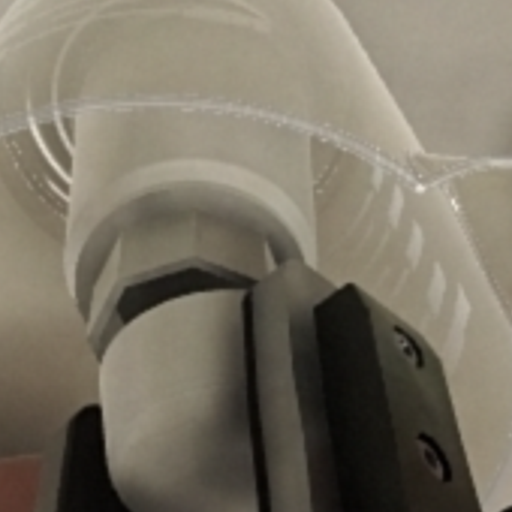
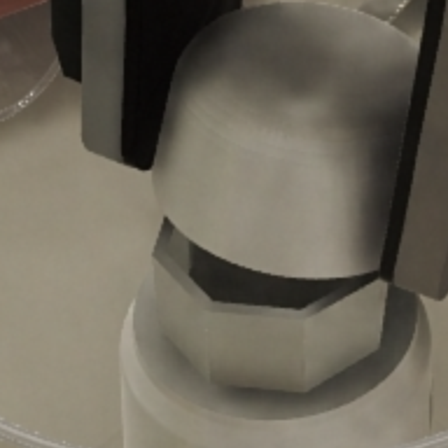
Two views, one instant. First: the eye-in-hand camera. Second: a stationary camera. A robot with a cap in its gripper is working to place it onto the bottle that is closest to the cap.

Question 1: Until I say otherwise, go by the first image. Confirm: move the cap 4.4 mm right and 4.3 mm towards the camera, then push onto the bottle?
Not yet. That move goes the wrong way. Swing the cap's back end 8 deg towards the camera, pivoting on its leading end. Move the cap 4.4 mm left and 4.3 mm towards the camera. Then slide it straight on.
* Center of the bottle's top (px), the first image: [190, 341]
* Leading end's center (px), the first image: [225, 380]
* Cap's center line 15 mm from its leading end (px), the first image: [231, 479]
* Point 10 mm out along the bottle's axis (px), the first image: [190, 395]
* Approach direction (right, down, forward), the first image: [-0.02, -0.50, 0.86]
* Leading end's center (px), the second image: [299, 180]
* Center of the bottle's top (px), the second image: [274, 232]
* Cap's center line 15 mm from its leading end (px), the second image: [316, 66]
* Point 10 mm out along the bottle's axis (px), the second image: [272, 162]
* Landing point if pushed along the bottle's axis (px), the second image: [300, 198]
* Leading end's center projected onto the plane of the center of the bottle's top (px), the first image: [225, 366]
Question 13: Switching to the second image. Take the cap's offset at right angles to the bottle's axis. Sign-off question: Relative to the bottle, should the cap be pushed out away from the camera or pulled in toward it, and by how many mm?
In toward the camera, 5.4 mm
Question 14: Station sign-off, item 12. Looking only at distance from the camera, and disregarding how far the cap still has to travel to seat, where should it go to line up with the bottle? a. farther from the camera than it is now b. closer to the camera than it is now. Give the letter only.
b
